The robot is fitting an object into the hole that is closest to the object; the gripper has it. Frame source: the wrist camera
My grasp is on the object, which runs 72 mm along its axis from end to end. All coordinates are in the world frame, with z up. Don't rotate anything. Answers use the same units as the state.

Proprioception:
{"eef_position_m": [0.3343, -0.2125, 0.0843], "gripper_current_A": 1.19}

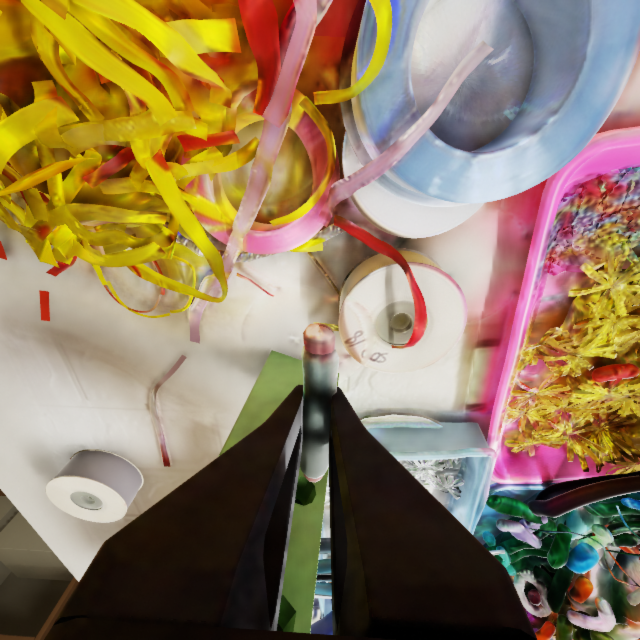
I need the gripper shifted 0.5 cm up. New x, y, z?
[0.3343, -0.2125, 0.0893]
